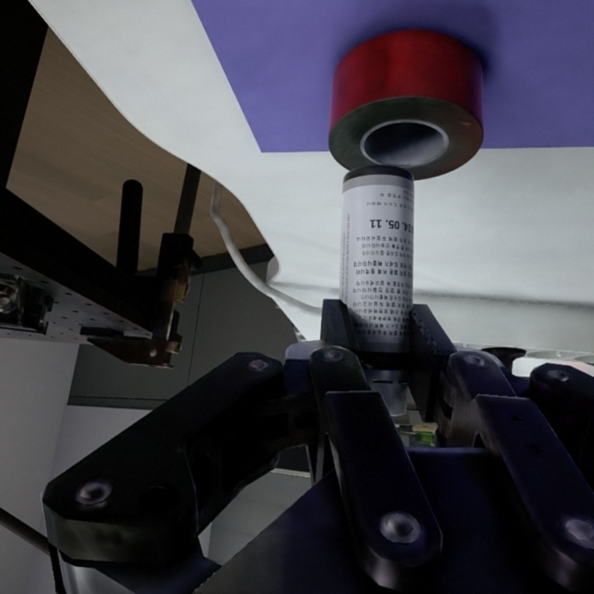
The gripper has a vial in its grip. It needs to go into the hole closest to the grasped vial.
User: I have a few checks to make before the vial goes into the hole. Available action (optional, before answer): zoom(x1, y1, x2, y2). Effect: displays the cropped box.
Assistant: zoom(150, 80, 510, 440)
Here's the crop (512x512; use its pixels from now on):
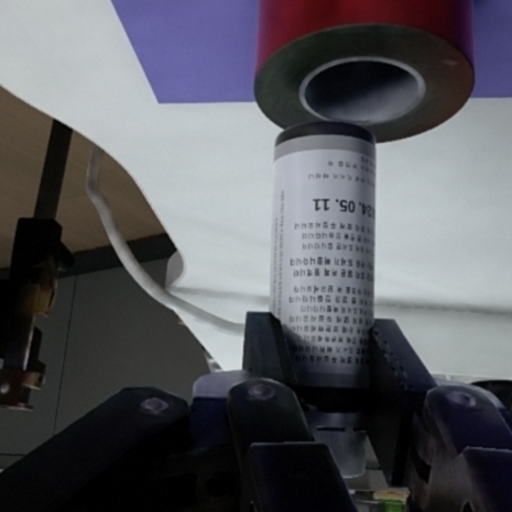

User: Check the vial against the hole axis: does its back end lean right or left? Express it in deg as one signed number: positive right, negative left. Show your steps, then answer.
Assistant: Leading end at (324, 136)
50 mm back along its center line: (320, 347)
If it were straight, that would be at (314, 342)
The difference has a component of 4.9 px right
At about 4.52 px/mm, that's 4.9 / 4.52 = 1.1 mm
Its back end leans asin(1.1 / 50) = 1° that way, so its leading end points left
Final answer: 1

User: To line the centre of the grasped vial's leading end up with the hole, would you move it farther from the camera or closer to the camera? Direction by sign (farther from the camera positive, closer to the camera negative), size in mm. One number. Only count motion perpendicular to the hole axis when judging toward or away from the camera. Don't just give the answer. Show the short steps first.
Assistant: Leading end at (324, 136), hole at (361, 94)
Gap along the axis ≈ 12.4 mm
Pushed straight in, it lands at (327, 90)
Its miss has a component of 3.9 px closer to the camera
Scale that way ≈ 2.3 px/mm
Offset = 3.9 / 2.3 = 1.7 mm
Final answer: 1.7

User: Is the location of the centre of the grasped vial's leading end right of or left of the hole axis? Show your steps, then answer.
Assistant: Leading end at (324, 136), hole at (361, 94)
Gap along the axis ≈ 12.4 mm
Pushed straight in, it lands at (327, 90)
Its miss has a component of 34.3 px left
Scale that way ≈ 4.21 px/mm
Offset = 34.3 / 4.21 = 8.1 mm
Final answer: left

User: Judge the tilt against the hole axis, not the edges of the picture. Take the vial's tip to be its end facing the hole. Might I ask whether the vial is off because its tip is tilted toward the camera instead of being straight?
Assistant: Yes

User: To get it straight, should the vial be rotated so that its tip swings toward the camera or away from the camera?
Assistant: Away from the camera

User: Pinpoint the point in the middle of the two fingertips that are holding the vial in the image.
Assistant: (316, 355)

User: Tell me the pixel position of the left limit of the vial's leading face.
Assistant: (275, 137)

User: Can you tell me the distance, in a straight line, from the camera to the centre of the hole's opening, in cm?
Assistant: 18.6 cm

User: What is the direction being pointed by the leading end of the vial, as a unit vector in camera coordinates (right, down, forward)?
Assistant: [0.04, -0.99, 0.11]
